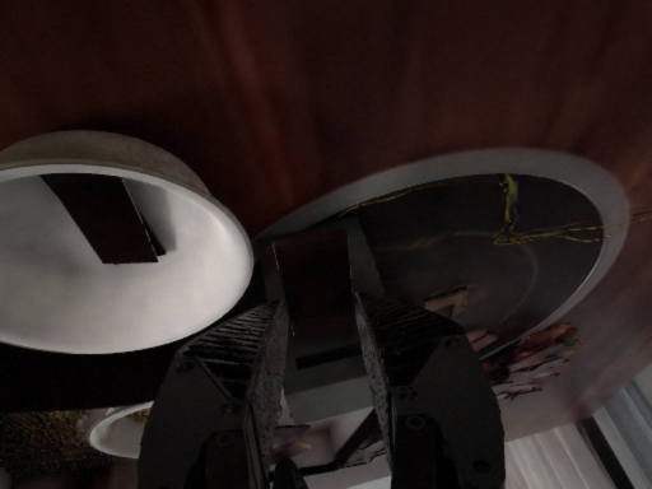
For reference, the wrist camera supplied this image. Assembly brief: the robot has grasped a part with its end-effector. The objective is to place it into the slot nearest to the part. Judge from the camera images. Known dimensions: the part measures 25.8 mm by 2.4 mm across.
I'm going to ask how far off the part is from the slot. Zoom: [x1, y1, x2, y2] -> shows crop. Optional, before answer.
[220, 180, 430, 390]
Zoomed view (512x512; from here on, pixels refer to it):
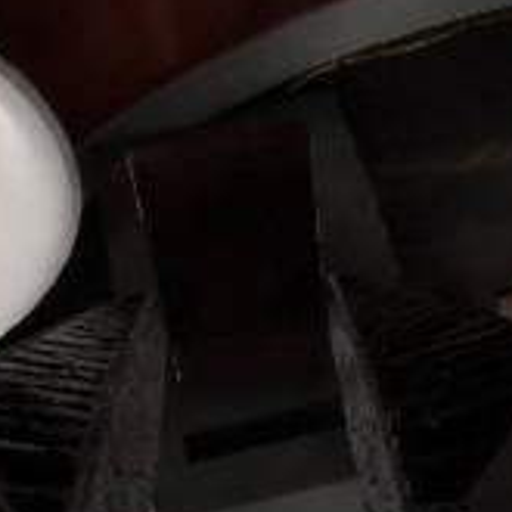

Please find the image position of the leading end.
(254, 372)

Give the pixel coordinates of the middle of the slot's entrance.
(267, 429)

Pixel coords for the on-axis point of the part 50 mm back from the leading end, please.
(224, 168)

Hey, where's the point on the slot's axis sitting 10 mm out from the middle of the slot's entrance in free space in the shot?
(264, 404)

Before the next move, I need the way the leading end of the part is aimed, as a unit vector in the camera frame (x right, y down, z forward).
[0.08, 0.71, 0.70]

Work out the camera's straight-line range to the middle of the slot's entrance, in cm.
19.3 cm

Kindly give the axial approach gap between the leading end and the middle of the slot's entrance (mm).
3 mm

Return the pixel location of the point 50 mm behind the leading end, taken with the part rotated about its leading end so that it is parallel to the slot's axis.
(233, 206)

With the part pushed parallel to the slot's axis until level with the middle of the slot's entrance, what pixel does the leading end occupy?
(255, 379)

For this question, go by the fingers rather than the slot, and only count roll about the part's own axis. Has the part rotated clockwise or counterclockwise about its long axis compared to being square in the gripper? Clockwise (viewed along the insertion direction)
Counterclockwise

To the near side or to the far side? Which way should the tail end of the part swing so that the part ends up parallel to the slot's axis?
Near side

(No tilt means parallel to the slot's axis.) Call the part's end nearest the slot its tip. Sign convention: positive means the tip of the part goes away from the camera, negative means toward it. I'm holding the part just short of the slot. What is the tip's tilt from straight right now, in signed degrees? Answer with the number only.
-8

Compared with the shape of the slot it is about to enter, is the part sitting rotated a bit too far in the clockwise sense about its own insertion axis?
Yes

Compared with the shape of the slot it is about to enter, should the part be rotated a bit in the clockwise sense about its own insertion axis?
No

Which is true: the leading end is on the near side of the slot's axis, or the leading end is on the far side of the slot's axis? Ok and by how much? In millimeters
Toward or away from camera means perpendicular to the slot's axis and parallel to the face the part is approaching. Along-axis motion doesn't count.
Far side, 9 mm

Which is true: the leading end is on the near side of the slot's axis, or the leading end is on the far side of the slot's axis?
Far side

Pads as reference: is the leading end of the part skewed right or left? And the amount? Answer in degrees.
Right, 1°
